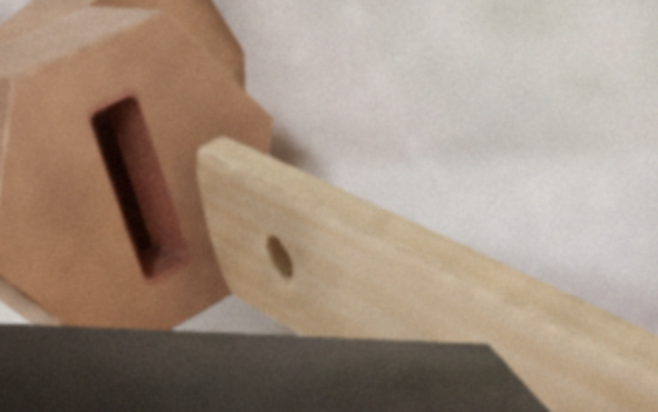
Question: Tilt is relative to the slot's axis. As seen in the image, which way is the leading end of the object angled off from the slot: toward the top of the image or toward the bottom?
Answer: top

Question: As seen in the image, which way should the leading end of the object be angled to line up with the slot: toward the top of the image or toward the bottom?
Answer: bottom

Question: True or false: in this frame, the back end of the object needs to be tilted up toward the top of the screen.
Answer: True

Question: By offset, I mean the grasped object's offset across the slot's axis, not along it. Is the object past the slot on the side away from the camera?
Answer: Yes

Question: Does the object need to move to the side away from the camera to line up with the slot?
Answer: No

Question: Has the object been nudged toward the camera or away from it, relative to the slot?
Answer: Away from it
